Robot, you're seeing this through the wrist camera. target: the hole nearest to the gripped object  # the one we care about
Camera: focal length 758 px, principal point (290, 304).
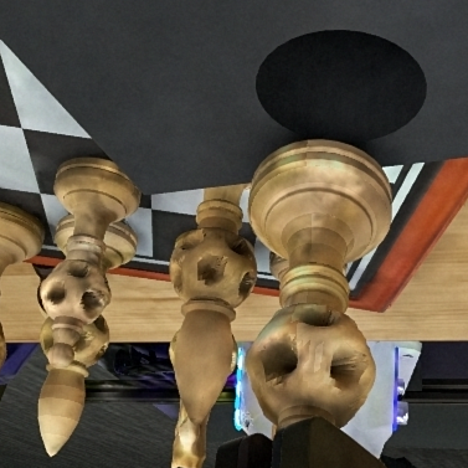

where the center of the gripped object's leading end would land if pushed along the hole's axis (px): (323, 156)
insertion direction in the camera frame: [0.08, -0.91, 0.40]
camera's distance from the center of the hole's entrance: 14.3 cm
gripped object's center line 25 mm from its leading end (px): (313, 286)

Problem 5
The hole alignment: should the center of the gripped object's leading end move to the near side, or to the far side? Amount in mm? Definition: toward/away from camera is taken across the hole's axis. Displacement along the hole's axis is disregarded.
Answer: 20.5 mm to the near side
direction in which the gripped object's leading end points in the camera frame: [0.08, -0.76, 0.64]

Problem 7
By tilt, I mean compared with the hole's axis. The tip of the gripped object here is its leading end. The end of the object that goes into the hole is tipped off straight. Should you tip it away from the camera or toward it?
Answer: toward

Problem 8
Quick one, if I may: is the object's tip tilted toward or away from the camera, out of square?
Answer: Away
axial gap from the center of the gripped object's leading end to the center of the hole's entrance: 8.9 mm
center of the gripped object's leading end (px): (320, 193)
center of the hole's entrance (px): (340, 92)
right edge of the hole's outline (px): (426, 97)
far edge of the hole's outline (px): (336, 142)
